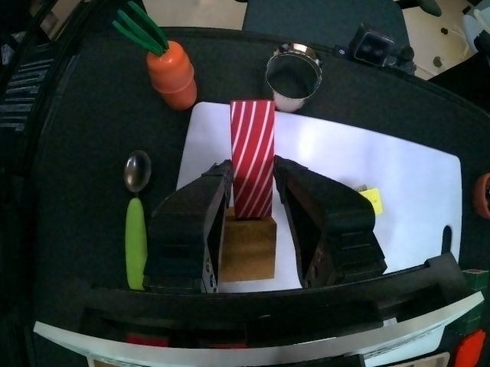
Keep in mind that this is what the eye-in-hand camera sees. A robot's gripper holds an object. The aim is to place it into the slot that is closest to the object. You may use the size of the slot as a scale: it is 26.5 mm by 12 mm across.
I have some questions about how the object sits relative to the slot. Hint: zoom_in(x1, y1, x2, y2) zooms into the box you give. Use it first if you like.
zoom_in(170, 80, 340, 250)
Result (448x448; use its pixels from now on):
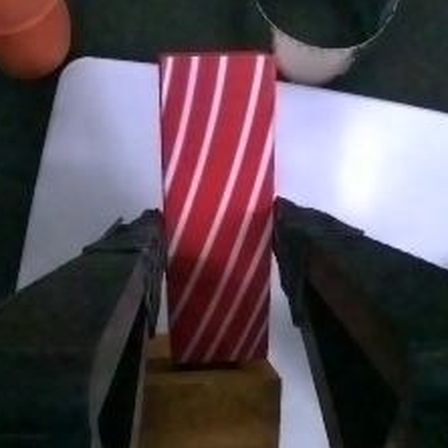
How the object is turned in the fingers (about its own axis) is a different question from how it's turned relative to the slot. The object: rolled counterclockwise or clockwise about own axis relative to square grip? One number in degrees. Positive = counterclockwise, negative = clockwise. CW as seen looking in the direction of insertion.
4.2
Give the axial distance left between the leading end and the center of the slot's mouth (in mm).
5 mm
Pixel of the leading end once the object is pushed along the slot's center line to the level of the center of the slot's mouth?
[217, 370]
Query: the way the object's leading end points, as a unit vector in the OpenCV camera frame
[0.01, 0.90, 0.43]
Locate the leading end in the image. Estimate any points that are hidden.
[217, 352]
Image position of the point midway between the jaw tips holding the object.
[216, 210]
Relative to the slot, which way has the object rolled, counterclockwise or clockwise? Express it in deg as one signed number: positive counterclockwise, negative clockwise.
-1.3
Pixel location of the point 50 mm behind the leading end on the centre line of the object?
[217, 166]
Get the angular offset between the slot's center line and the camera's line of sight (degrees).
69.3°
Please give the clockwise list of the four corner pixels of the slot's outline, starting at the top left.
[140, 358], [233, 353], [241, 368], [141, 373]
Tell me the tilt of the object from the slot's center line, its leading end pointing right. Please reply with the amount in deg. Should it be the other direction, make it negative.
0.3
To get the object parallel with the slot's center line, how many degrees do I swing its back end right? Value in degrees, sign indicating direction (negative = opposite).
0.3
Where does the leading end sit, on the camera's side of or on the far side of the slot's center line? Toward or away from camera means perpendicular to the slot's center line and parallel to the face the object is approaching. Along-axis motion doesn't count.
camera's side
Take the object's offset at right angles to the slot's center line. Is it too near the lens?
Yes
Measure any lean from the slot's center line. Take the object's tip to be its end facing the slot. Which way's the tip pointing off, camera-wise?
Away from the camera.
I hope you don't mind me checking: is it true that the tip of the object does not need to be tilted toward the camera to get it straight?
No
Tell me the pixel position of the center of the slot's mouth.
[189, 363]
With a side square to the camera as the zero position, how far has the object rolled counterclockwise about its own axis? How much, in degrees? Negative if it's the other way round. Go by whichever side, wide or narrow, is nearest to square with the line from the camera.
7.7
